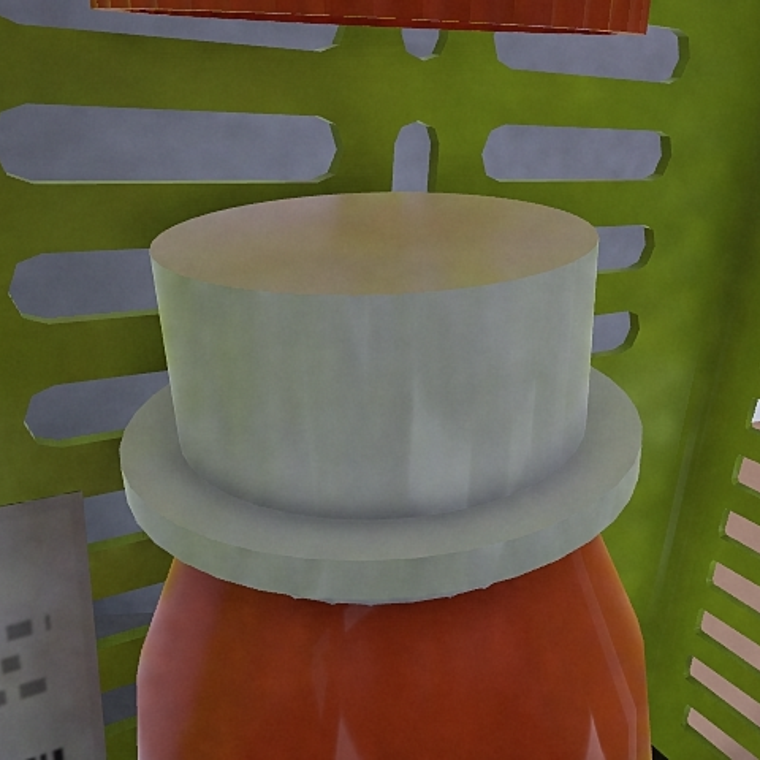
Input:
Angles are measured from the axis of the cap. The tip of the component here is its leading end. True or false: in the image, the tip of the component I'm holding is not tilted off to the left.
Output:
False
